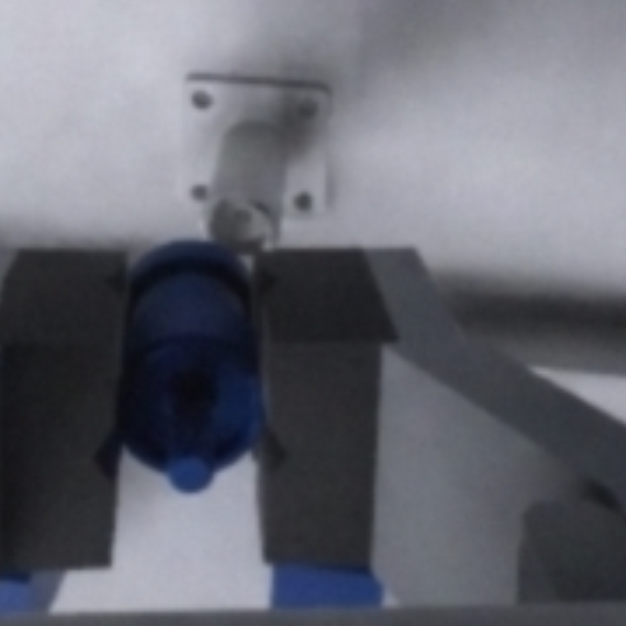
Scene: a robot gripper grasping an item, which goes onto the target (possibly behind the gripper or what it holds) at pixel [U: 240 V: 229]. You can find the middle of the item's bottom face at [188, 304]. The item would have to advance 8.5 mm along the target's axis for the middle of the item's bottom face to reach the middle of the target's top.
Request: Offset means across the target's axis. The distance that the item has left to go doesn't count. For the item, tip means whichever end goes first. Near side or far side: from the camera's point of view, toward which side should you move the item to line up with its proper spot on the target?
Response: Near side
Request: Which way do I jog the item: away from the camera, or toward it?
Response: toward
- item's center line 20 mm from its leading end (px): [190, 458]
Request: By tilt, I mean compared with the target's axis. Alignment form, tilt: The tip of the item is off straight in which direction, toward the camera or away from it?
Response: The tip is off straight by 10° away from the camera.
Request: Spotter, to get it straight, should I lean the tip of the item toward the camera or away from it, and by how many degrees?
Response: Toward the camera, 10°
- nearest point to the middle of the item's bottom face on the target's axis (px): [230, 285]
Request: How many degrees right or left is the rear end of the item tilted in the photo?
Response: 8° right.
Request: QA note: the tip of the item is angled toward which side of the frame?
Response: Left
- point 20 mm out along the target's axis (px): [214, 380]
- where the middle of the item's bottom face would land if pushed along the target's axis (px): [201, 247]
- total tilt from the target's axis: 13°
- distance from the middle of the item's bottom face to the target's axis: 5 mm
